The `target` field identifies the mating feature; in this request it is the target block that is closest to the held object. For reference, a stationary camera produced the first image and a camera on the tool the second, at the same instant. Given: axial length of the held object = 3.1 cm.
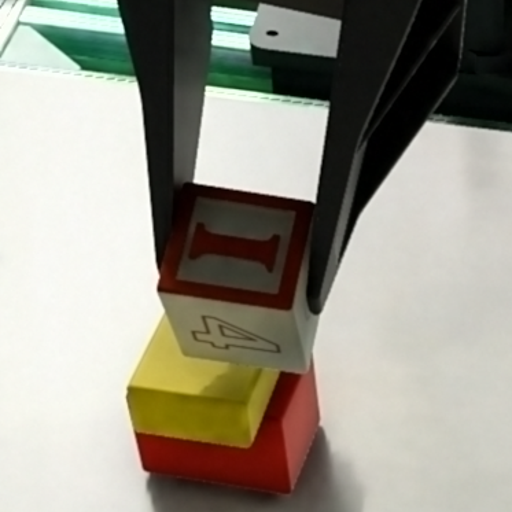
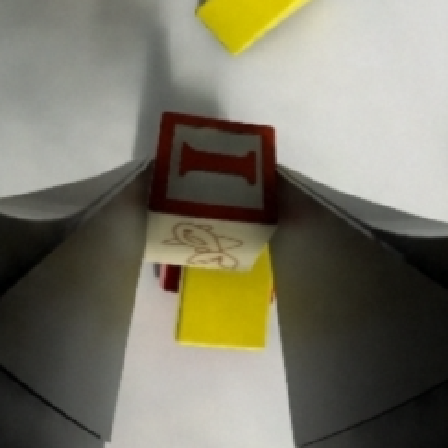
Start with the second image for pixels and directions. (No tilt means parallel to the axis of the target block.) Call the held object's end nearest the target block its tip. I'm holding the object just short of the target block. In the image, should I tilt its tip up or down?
Up
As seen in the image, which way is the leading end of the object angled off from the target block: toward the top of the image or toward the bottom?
bottom
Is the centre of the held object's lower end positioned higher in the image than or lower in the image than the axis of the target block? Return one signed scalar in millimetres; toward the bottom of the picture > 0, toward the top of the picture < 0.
-10.8
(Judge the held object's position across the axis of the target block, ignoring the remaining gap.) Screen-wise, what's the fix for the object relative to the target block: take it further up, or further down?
Take it further down on the screen.
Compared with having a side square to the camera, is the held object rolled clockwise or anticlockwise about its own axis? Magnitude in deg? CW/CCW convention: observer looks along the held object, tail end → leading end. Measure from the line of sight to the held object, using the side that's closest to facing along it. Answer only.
Anticlockwise, 12 degrees
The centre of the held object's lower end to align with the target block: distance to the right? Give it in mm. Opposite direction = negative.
11.4
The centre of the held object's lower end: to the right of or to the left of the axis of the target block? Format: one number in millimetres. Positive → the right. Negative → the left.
-11.4
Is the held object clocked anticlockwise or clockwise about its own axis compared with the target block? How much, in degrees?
Anticlockwise, 1 degree
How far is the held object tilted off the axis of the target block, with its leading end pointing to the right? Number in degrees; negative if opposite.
-2
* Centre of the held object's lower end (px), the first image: [257, 314]
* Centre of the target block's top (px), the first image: [219, 320]
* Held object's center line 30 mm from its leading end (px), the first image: [237, 243]
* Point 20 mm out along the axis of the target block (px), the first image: [212, 252]
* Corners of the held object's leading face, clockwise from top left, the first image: [206, 253], [330, 271], [308, 376], [181, 358]
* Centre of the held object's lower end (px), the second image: [199, 222]
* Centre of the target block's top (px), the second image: [231, 257]
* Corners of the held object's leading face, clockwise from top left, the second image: [154, 173], [250, 185], [250, 273], [142, 261]
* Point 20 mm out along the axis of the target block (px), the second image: [244, 259]
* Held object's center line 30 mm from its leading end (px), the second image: [216, 167]
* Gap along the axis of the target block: 10.9 mm
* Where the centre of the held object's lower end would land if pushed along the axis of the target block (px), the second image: [196, 223]
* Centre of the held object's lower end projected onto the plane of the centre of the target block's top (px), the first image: [260, 350]
